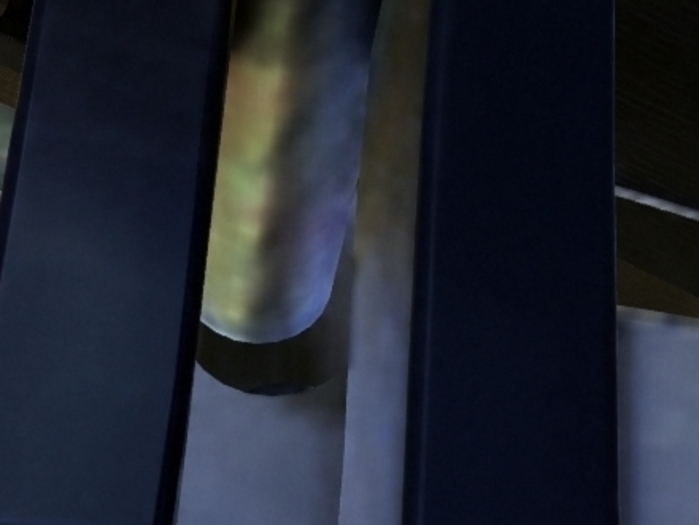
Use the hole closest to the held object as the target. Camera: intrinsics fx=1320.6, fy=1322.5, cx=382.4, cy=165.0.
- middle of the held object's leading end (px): (256, 285)
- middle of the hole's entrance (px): (275, 306)
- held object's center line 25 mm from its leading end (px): (289, 67)
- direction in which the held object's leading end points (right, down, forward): [-0.16, 0.59, 0.79]
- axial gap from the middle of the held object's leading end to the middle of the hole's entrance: 10.4 mm
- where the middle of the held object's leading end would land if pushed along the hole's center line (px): (261, 346)
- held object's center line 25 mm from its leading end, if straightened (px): (238, 82)

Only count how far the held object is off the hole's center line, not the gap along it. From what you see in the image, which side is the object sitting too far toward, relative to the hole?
The left

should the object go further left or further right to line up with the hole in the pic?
further right

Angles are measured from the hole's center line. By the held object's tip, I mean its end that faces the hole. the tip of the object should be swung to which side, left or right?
right

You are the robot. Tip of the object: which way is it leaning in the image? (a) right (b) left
b

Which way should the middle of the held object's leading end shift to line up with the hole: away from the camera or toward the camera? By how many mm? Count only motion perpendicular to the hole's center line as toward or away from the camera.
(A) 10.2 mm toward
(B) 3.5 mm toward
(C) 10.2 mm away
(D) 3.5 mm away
D

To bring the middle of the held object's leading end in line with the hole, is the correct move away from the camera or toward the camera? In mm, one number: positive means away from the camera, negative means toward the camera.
3.5

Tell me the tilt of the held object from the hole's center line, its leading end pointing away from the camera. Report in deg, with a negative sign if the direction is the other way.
-2

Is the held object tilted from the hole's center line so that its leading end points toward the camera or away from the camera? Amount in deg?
toward, 2°
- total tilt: 7°
